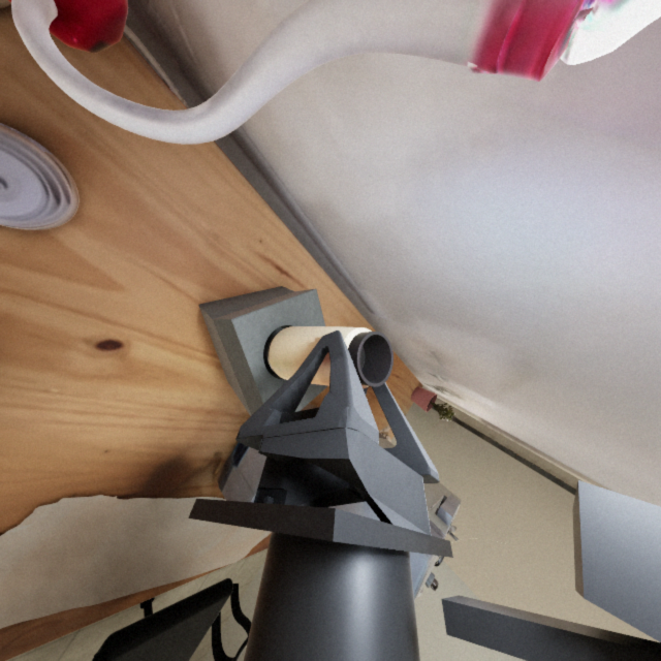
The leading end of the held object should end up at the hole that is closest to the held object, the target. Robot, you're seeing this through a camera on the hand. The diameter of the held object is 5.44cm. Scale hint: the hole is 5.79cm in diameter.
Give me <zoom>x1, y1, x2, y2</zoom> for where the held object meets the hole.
<zoom>230, 220, 450, 440</zoom>
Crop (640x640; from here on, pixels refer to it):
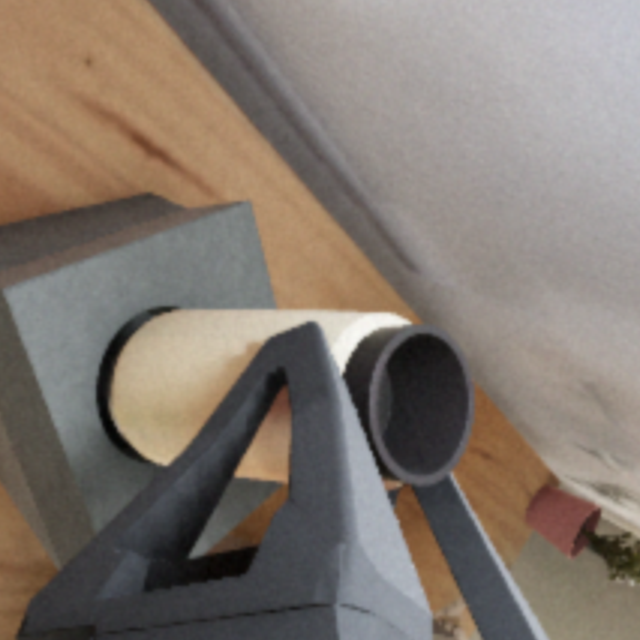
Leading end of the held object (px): (177, 387)
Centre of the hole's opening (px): (165, 384)
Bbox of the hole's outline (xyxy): [96, 306, 223, 463]
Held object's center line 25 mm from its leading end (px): (214, 389)
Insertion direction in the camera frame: [-0.75, -0.03, 0.66]
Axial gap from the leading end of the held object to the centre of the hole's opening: 8.5 mm
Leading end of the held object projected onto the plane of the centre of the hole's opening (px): (162, 384)
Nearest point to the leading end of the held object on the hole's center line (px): (180, 386)

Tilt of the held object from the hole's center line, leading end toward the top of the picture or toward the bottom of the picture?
Down

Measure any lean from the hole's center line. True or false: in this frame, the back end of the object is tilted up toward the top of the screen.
True

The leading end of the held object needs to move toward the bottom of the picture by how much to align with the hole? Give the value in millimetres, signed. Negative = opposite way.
-0.3

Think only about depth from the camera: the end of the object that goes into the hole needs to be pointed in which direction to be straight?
Toward the camera
